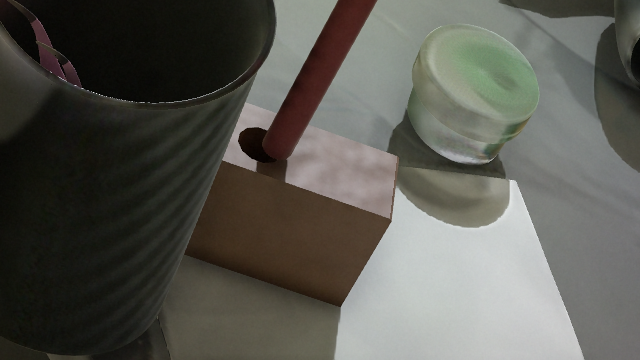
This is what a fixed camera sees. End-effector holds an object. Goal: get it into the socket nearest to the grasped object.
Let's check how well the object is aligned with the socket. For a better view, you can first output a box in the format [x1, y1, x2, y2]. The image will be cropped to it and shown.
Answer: [200, 70, 330, 200]
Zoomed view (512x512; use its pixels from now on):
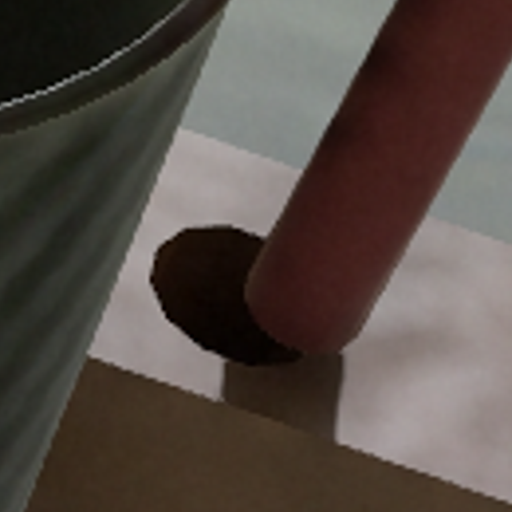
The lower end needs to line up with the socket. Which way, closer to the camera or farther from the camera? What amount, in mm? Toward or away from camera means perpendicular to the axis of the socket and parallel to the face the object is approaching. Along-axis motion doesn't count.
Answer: 0 mm
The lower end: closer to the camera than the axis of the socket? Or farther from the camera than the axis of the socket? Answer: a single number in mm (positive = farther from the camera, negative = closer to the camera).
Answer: 0
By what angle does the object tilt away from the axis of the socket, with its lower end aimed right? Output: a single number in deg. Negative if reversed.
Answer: -1.3
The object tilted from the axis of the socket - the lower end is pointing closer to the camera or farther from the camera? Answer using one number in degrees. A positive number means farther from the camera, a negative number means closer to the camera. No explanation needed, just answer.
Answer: 0.5
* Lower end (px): [297, 315]
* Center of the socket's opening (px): [239, 295]
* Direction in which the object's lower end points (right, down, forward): [-0.37, 0.63, 0.68]
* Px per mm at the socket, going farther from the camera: 9.7
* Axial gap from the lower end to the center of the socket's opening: 1 mm
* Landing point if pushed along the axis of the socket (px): [291, 326]
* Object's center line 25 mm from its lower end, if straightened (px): [421, 70]
